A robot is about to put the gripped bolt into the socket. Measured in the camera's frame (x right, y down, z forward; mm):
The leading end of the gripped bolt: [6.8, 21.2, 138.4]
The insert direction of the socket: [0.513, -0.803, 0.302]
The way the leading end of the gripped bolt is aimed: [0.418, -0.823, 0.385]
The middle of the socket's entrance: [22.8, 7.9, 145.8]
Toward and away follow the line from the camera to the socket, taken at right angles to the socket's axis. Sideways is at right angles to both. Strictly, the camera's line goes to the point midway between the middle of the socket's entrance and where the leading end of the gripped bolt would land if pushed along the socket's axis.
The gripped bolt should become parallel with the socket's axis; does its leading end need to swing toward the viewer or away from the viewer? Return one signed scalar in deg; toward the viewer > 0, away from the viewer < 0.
+4
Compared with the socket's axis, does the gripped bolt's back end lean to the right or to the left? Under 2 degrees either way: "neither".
right
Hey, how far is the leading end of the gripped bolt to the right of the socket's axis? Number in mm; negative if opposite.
-6
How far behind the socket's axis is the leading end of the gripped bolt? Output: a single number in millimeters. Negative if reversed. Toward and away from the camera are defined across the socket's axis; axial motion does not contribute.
-2
